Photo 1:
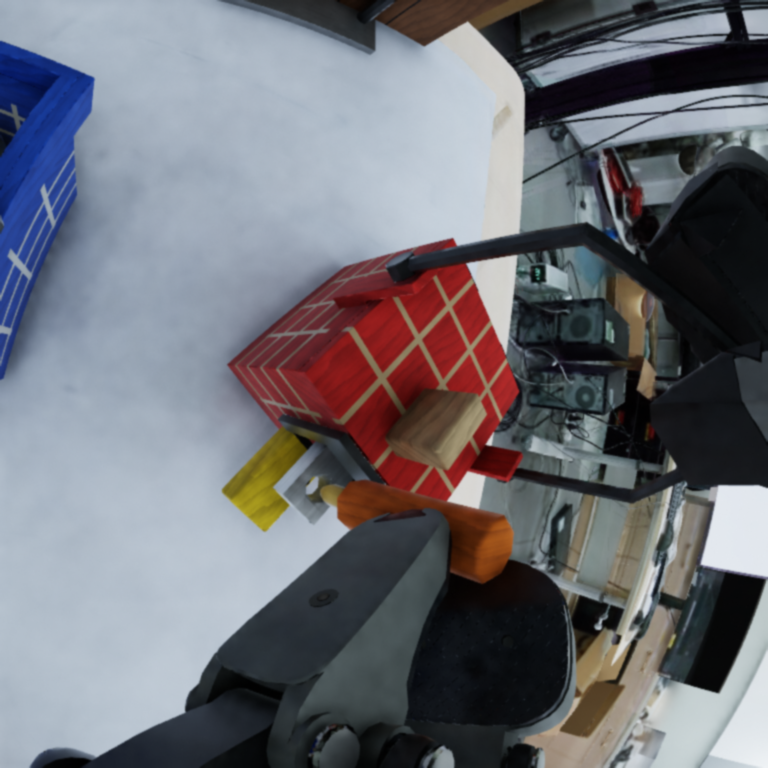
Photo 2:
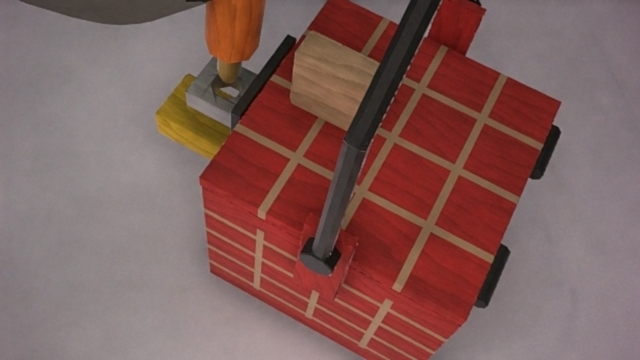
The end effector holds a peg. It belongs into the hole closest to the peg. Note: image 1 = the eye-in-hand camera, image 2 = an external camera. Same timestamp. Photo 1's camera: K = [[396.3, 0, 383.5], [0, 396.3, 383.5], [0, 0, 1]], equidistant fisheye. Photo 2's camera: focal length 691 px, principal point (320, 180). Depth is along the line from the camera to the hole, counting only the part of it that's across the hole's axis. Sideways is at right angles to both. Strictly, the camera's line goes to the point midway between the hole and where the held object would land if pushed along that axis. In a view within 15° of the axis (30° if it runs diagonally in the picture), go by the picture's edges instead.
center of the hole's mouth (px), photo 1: (318, 489)
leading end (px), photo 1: (324, 491)
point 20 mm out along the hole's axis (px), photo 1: (357, 509)
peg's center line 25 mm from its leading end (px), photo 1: (380, 512)
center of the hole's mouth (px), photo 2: (227, 85)
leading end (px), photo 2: (228, 78)
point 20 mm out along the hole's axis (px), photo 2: (226, 39)
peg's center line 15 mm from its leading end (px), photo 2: (231, 44)
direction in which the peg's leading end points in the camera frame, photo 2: [-0.17, 0.47, 0.87]
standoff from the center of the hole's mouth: 3.2 mm
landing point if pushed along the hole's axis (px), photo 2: (228, 85)
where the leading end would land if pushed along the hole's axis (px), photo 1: (318, 488)

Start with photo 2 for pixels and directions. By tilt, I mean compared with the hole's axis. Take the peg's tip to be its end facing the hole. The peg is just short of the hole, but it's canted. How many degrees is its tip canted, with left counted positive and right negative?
+4.1°
